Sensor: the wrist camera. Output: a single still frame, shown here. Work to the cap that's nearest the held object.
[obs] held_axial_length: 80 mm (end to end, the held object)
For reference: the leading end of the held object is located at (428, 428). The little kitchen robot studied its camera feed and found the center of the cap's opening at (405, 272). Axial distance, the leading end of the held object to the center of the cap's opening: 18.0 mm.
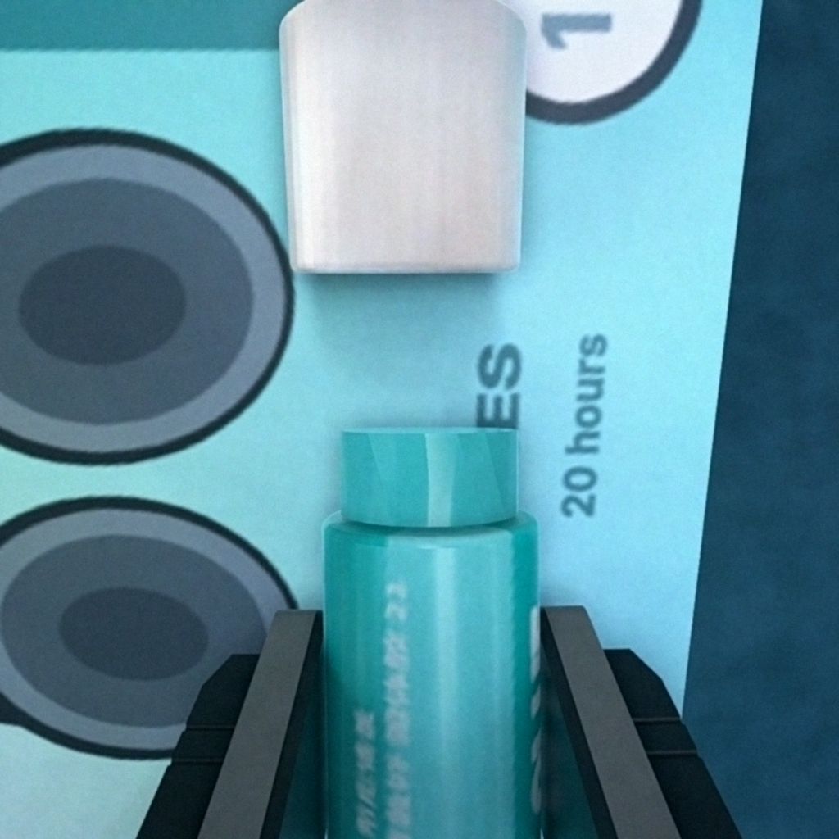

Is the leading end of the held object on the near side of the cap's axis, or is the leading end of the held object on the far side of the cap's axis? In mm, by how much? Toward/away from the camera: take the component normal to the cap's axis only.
Hard to tell from this view: probably between 5.0 mm to the near side and 20.0 mm to the far side. I'd look again from closer, or from another side.
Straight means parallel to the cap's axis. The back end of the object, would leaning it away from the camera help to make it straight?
Yes
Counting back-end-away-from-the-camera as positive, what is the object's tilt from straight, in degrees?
-12 degrees
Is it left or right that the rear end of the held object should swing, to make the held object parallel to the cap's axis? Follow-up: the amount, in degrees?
Left, 1 degree
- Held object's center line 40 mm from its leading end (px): (432, 762)
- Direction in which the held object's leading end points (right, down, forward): [-0.01, -1.00, -0.03]
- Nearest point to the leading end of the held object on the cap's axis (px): (406, 425)
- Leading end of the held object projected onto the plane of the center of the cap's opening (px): (428, 272)
